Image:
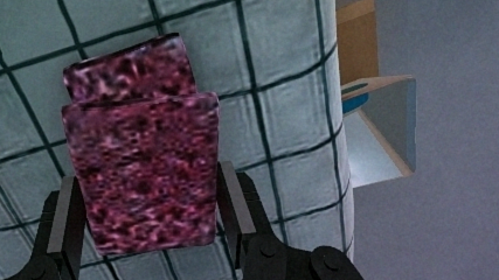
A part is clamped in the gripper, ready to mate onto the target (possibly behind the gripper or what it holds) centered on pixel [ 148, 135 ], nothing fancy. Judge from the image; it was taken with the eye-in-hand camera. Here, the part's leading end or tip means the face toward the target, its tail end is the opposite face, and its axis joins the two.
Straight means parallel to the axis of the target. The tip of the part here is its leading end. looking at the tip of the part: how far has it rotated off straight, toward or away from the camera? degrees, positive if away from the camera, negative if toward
-7.5°
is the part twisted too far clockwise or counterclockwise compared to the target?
clockwise
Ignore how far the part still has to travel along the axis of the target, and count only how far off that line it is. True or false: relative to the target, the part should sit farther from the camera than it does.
False
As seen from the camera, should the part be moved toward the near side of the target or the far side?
near
